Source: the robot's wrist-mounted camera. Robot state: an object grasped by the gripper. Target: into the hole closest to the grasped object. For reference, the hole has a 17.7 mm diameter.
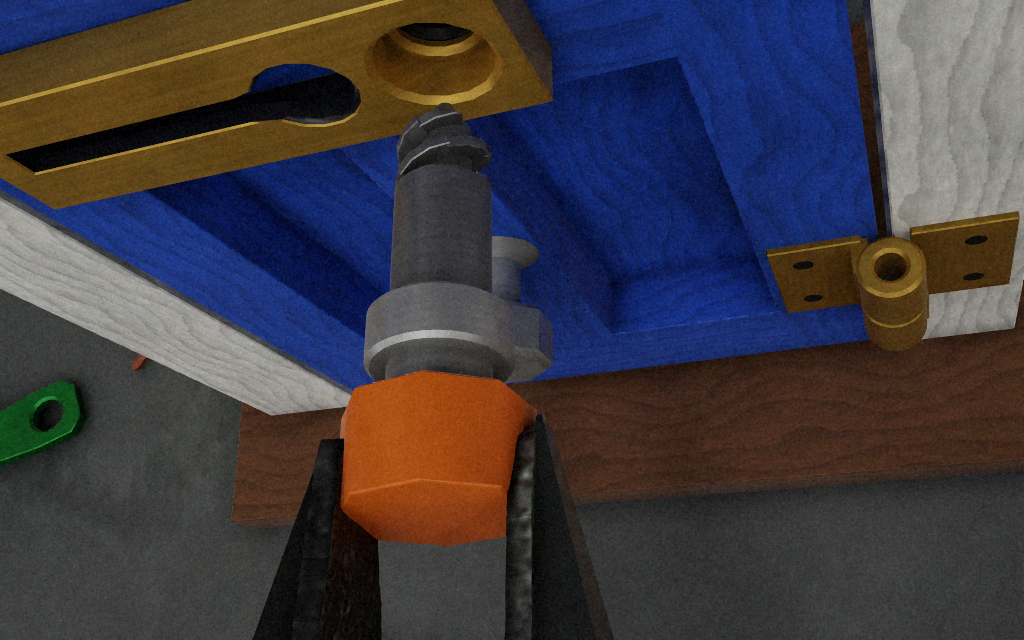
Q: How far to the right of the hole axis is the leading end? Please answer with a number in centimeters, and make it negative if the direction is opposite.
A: +0.17
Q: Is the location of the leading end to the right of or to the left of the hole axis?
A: right
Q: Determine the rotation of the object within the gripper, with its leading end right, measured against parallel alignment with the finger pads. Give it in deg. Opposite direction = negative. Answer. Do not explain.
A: +1
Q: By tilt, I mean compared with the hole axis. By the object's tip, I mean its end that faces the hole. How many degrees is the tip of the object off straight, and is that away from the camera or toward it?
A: 7°, away from the camera
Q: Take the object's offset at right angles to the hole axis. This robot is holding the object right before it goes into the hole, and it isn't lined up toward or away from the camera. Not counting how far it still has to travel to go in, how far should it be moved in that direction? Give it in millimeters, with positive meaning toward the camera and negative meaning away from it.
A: -9.5 mm
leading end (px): (445, 106)
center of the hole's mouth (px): (433, 64)
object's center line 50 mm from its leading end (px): (437, 469)
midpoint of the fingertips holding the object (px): (440, 424)
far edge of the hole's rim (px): (433, 99)
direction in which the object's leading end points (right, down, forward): [-0.01, -0.87, 0.48]
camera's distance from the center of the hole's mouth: 15.3 cm
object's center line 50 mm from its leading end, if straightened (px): (436, 487)
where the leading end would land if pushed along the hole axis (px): (447, 22)
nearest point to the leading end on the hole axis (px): (431, 144)
